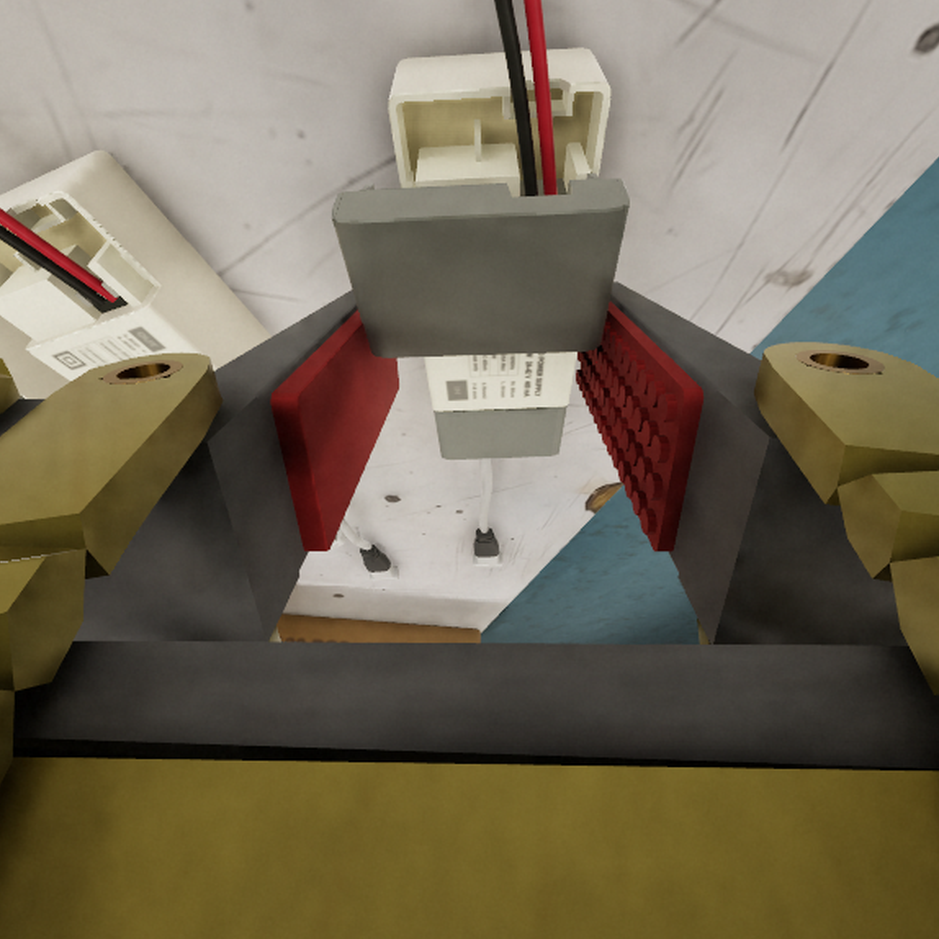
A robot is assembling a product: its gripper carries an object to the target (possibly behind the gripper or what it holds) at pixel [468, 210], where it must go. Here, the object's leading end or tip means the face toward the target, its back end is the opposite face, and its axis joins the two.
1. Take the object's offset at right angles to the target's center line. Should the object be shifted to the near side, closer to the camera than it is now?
No
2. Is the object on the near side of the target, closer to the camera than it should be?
Yes
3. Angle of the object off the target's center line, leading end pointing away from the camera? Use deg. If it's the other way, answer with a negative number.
0
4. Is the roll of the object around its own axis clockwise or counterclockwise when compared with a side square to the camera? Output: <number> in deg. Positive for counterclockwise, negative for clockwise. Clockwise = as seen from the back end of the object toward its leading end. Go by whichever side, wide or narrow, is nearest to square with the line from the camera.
2
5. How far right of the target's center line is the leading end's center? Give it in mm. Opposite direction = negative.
2.3
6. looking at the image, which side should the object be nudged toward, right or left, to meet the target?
left
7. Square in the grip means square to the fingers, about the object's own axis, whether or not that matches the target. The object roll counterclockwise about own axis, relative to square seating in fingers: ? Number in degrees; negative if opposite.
1
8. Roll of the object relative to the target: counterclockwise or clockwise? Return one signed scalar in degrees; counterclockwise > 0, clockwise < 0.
0
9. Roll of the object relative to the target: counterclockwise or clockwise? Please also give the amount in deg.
0°
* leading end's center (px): x=481, y=240
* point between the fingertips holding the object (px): x=485, y=341
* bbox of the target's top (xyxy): [413, 173, 519, 243]
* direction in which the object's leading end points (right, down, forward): [0.01, -0.79, 0.62]
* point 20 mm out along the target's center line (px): x=469, y=270
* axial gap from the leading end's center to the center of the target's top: 15.9 mm
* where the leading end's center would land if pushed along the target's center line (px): x=479, y=194
